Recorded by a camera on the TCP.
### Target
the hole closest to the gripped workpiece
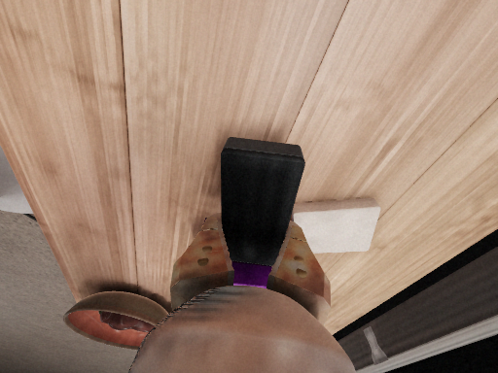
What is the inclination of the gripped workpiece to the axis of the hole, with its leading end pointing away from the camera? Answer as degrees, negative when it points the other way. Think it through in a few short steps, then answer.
If it were straight, the gripped workpiece would be seen about 36° from end-on
It's seen about 35° from end-on
Its rear end leans 36 - 35 = 1° toward the camera, so its leading end points away from the camera
Final answer: +1
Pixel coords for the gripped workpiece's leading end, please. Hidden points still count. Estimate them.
(250, 253)
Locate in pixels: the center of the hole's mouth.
(248, 253)
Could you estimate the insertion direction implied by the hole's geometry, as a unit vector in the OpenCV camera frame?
[-0.09, 0.81, 0.58]
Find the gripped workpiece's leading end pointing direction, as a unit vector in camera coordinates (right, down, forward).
[-0.08, 0.80, 0.60]
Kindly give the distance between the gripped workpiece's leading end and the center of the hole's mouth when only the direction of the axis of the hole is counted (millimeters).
4.6 mm
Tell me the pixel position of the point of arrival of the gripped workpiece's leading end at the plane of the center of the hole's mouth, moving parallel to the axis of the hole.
(250, 255)
